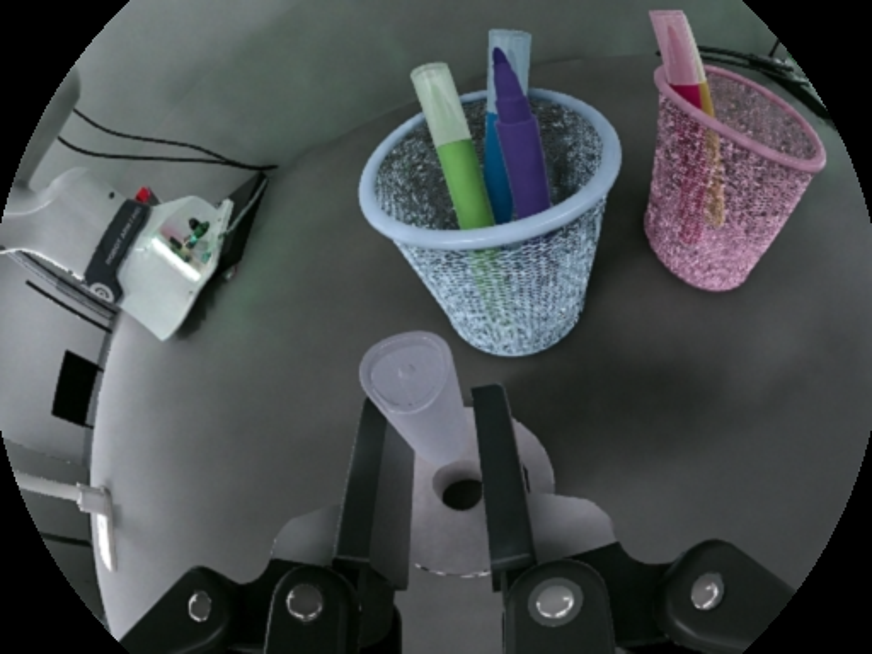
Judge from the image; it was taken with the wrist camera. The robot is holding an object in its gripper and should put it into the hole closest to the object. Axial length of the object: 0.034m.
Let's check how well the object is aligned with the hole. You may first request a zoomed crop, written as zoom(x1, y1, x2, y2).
zoom(330, 270, 620, 560)
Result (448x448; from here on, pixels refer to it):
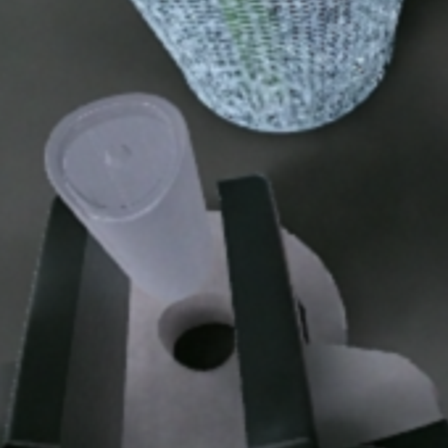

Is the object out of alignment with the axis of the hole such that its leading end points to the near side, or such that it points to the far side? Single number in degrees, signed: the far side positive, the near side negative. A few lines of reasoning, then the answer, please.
If it were straight, the object would be seen about 28° from end-on
It's seen about 21° from end-on
Its rear end leans 28 - 21 = 7° to the near side, so its leading end points to the far side
Answer: 7

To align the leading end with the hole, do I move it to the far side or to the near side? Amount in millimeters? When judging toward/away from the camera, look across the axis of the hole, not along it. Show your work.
Leading end at [168, 255], hole at [200, 329]
Gap along the axis ≈ 27.4 mm
Pushed straight in, it lands at [190, 311]
Its miss has a component of 20.8 px to the far side
Scale that way ≈ 4.35 px/mm
Offset = 20.8 / 4.35 = 4.8 mm
Answer: near side, 4.8 mm

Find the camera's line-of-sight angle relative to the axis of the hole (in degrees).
19°

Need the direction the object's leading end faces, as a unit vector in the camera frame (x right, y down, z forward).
[0.17, 0.62, 0.77]

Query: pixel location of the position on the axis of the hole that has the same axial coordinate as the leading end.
[181, 278]
